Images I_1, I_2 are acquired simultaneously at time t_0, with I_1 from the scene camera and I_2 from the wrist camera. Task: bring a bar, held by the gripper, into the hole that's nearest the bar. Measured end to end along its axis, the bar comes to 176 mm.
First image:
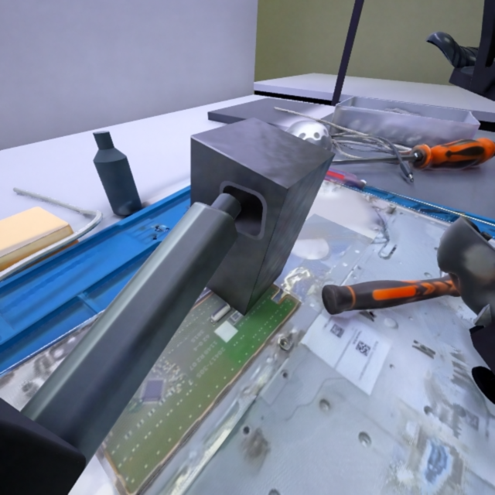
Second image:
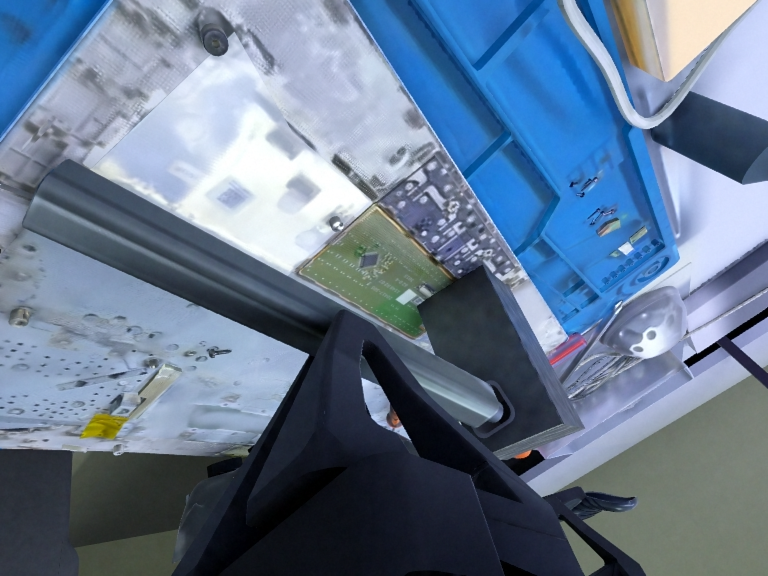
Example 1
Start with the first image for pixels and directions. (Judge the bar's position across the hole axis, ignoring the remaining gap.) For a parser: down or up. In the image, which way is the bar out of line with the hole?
up
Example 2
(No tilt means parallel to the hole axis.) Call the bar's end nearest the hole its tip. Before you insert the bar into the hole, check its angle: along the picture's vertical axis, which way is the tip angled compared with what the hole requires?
Up
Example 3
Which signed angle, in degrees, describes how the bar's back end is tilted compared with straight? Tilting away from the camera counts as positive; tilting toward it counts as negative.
+9°
